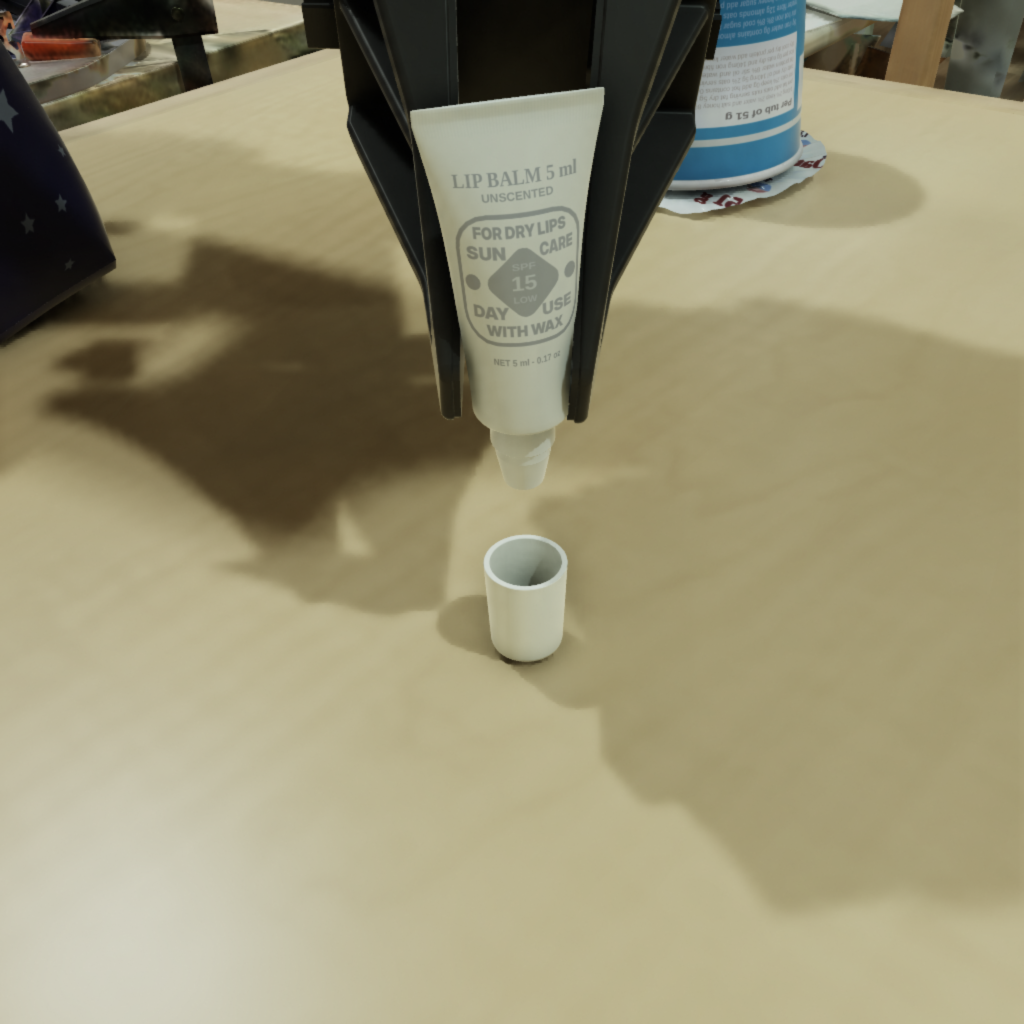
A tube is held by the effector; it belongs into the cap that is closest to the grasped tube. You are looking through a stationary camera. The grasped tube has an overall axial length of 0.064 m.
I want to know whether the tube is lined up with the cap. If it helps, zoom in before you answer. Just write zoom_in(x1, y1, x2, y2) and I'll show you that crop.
zoom_in(320, 270, 720, 670)
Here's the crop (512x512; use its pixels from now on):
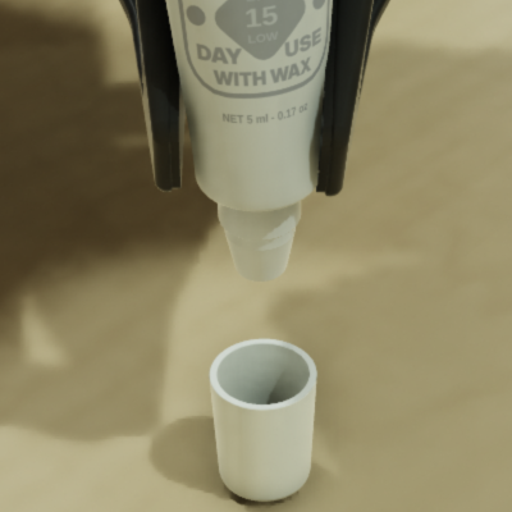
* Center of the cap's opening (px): [263, 373]
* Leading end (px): [261, 267]
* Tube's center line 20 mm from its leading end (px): [256, 144]
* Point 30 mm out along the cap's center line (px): [257, 193]
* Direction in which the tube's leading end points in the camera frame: [0.04, 0.73, 0.69]
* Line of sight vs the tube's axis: 49 deg
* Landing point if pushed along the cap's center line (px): [264, 365]
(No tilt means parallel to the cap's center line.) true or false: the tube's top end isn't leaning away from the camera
true
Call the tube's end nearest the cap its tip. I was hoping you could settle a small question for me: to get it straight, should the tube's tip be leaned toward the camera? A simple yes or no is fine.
Yes
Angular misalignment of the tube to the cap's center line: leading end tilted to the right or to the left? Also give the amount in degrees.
0 deg
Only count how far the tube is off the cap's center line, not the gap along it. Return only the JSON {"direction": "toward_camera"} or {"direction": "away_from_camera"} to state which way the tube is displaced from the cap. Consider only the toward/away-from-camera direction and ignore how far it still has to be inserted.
{"direction": "away_from_camera"}
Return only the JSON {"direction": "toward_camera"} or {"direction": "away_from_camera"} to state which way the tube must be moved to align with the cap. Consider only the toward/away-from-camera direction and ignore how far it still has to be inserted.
{"direction": "toward_camera"}
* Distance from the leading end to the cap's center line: 2 mm
